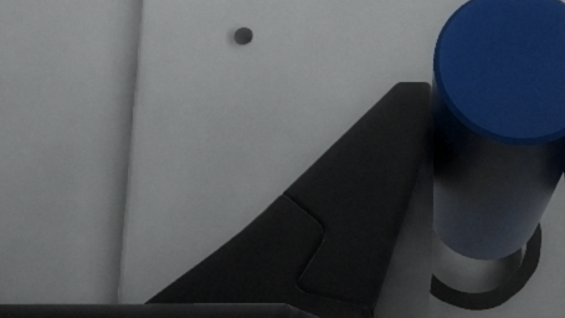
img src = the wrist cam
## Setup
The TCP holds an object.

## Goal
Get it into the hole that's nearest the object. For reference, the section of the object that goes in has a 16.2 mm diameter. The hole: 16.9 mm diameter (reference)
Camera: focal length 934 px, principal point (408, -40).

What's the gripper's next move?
It's lined up and straight, so guide it straight in.

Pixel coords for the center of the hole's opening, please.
(472, 236)

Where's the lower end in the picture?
(483, 201)

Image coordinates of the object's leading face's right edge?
(540, 201)

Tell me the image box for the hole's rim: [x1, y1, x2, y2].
[418, 183, 526, 293]

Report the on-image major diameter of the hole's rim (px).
111 px

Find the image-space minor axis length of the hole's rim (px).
106 px

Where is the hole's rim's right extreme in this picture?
(527, 236)

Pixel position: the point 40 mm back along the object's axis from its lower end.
(508, 97)

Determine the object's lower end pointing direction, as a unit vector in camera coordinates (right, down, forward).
[0.00, 0.49, 0.87]

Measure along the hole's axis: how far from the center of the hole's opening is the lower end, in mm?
Can't tell exactly from nearly end-on: probably 15 to 31 mm. A side view would help.

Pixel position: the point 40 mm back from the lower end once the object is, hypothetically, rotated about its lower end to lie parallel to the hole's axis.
(508, 96)

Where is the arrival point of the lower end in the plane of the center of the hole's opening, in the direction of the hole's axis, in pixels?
(475, 235)
